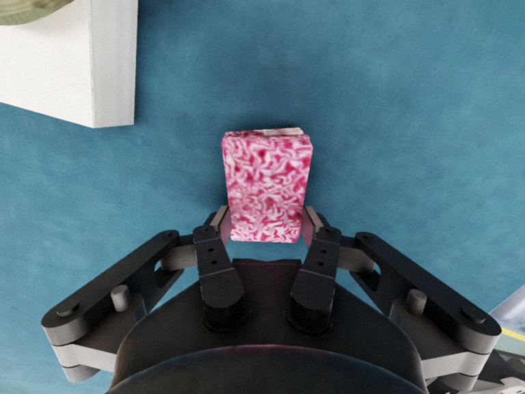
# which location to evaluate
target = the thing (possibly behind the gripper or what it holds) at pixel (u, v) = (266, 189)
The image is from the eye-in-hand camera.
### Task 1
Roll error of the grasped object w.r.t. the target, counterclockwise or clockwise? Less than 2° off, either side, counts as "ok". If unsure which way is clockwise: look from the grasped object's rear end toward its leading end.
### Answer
ok

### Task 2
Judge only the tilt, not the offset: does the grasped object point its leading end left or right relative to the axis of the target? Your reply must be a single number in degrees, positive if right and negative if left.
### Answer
2

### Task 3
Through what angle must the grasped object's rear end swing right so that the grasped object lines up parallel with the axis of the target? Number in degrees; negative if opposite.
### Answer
2

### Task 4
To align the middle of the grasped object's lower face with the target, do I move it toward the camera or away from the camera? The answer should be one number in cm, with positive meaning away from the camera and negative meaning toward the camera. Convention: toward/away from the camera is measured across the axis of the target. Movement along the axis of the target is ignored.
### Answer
-0.04

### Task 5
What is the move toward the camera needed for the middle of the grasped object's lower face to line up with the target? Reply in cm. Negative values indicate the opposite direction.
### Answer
0.04

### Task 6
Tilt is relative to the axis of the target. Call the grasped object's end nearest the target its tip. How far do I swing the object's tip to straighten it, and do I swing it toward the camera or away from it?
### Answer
9°, away from the camera

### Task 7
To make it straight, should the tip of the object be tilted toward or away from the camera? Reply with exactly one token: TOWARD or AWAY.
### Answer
AWAY

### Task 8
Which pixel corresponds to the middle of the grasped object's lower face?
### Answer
[266, 193]

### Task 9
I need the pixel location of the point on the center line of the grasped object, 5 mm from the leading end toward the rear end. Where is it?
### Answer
[266, 196]

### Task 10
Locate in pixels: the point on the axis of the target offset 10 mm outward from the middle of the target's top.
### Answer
[266, 194]

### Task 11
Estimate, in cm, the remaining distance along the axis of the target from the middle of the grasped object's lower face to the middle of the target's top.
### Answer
0.78 cm

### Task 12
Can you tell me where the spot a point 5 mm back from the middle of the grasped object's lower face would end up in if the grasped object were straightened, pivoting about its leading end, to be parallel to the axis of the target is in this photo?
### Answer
[266, 196]

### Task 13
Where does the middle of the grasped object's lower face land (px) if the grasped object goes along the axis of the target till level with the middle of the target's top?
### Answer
[266, 189]

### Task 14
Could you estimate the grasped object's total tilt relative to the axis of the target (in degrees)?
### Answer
9
